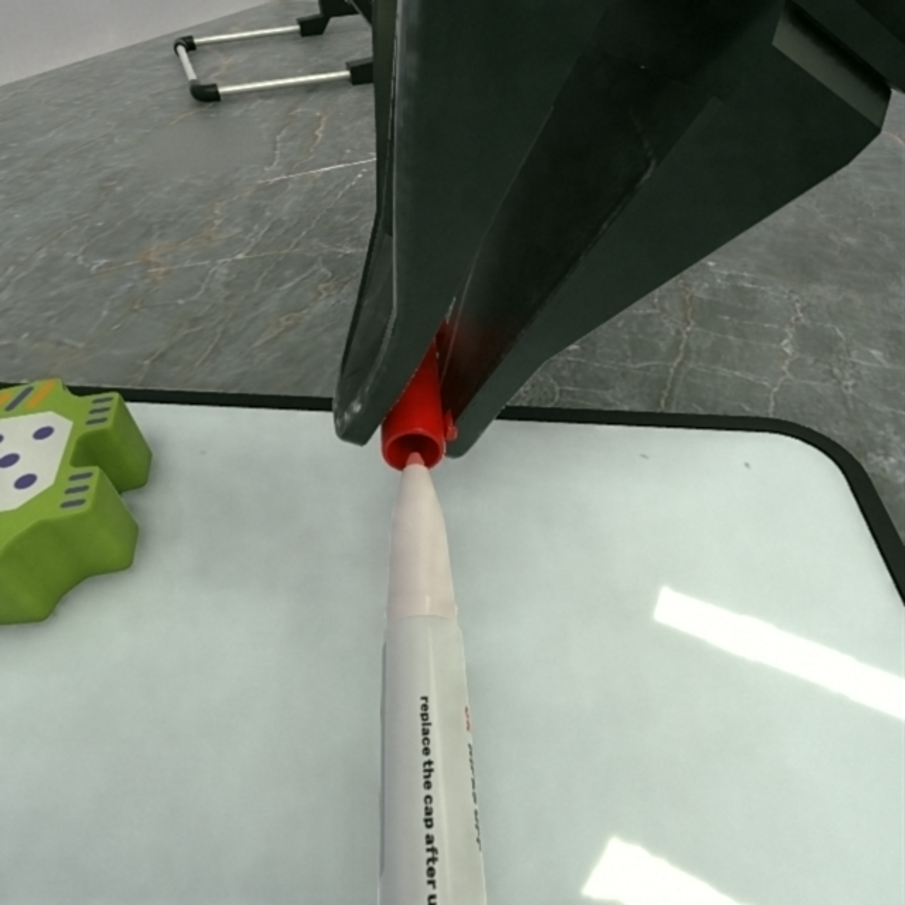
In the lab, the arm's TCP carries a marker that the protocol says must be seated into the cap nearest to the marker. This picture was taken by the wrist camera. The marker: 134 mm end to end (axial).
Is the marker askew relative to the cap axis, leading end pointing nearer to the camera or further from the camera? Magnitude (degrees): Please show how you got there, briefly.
If it were straight, the marker would be seen about 47° from end-on
It's seen about 44° from end-on
Its tail end leans 47 - 44 = 3° nearer to the camera, so its leading end points further from the camera
Final answer: Further, 3°

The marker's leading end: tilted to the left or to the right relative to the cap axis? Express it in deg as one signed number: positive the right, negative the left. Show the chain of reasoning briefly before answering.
Leading end at (415, 454)
50 mm back along its center line: (428, 785)
If it were straight, that would be at (435, 791)
The difference has a component of 6.3 px to the left
At about 9.38 px/mm, that's 6.3 / 9.38 = 0.7 mm
Its tail end leans asin(0.7 / 50) = 1° that way, so its leading end points to the right
Final answer: 1

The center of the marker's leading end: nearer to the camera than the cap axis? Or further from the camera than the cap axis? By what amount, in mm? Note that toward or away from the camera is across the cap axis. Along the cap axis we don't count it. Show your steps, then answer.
Leading end at (415, 454), cap at (413, 452)
Gap along the axis ≈ 0.4 mm
Pushed straight in, it lands at (415, 453)
Its miss has a component of 0.8 px further from the camera
Scale that way ≈ 4.15 px/mm
Offset = 0.8 / 4.15 = 0.2 mm
Final answer: Further, 0.2 mm
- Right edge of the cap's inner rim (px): (440, 450)
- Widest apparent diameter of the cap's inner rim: 54 px
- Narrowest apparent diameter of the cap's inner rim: 37 px
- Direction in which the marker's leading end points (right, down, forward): [-0.07, -0.69, 0.72]
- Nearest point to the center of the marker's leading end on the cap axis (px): (413, 453)
